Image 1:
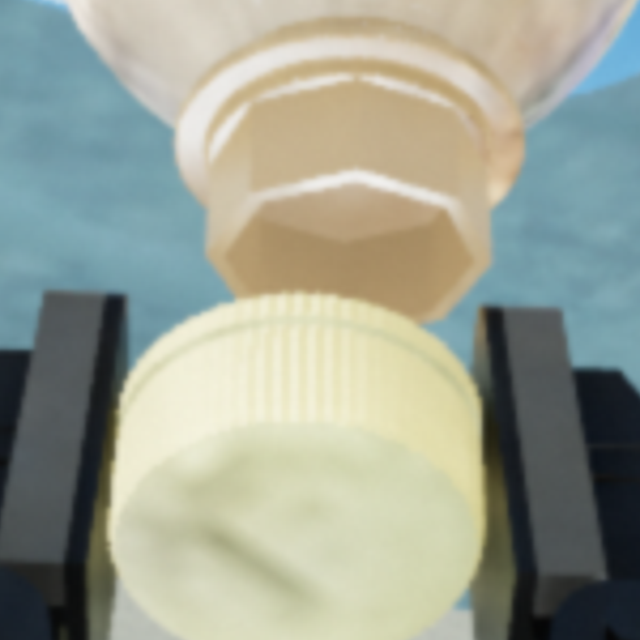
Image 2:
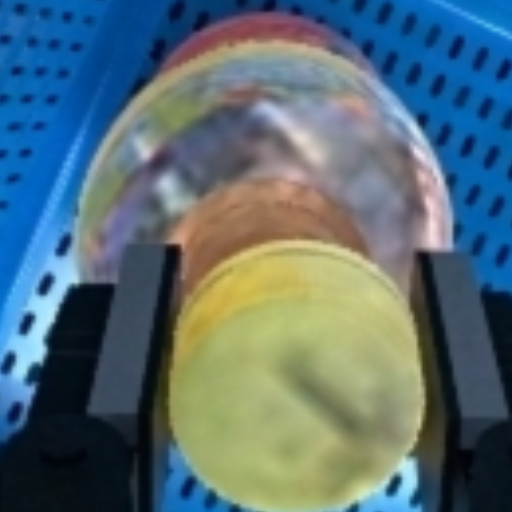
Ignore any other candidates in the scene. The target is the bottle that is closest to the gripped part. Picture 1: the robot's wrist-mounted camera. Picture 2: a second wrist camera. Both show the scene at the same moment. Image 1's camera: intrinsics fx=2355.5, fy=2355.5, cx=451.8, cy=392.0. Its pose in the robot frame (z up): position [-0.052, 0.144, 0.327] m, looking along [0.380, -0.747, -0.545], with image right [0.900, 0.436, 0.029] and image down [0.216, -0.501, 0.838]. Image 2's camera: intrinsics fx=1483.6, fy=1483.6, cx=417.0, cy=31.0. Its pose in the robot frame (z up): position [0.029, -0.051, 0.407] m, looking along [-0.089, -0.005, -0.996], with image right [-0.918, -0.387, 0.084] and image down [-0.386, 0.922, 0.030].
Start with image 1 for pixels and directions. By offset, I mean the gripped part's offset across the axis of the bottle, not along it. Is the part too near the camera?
Yes
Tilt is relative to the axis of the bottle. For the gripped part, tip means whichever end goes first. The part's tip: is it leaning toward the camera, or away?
away
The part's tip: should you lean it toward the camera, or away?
toward
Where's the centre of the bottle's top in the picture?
[348, 259]
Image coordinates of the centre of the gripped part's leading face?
[300, 429]
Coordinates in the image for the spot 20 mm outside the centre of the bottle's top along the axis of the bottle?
[349, 452]
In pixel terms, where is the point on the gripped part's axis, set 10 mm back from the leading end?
[299, 516]
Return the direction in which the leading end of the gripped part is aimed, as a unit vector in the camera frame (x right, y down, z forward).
[-0.04, -0.69, 0.73]
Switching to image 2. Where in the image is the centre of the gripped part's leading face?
[295, 352]
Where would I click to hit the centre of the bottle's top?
[265, 306]
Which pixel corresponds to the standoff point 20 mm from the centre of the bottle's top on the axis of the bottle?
[262, 341]
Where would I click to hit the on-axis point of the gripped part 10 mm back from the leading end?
[295, 392]
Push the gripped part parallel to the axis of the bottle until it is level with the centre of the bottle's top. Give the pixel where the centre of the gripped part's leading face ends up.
[295, 318]
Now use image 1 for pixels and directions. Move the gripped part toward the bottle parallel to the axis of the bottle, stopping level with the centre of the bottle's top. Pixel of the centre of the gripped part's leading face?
[301, 247]
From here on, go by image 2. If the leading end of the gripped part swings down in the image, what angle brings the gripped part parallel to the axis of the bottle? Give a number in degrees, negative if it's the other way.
+14
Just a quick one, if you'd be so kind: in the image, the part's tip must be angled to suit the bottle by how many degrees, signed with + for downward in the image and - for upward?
+14°
